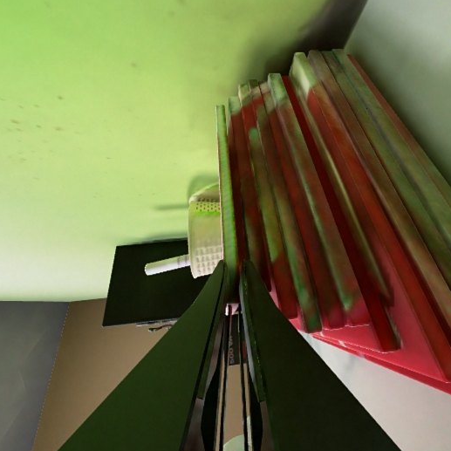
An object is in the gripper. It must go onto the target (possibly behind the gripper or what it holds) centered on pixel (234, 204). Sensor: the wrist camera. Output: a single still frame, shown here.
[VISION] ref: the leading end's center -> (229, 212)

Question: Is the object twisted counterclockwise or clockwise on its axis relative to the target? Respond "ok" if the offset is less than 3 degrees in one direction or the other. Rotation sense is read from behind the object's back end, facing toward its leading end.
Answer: Counterclockwise
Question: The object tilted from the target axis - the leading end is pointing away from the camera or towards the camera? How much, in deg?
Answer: Towards, 1 degree
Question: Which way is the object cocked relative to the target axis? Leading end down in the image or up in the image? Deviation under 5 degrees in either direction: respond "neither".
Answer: neither
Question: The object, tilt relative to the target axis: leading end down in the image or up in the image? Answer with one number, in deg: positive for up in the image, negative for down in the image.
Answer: -1
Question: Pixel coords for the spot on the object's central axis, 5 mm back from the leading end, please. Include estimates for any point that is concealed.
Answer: (223, 213)
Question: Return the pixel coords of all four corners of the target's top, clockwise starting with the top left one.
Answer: (228, 95), (254, 294), (239, 297), (226, 171)
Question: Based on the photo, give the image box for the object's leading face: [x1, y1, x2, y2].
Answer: [224, 103, 242, 314]
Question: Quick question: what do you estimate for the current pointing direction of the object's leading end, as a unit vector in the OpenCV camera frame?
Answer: [1.00, -0.05, 0.07]
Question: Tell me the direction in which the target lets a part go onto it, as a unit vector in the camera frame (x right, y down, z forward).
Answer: [0.99, -0.07, 0.08]
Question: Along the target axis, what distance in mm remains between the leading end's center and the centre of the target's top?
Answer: 5.2 mm
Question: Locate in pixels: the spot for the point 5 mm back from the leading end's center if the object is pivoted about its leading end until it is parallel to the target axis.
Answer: (223, 213)
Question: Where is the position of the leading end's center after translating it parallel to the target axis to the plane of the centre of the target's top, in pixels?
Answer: (235, 212)
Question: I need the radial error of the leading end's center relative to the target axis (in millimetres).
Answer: 12.6 mm
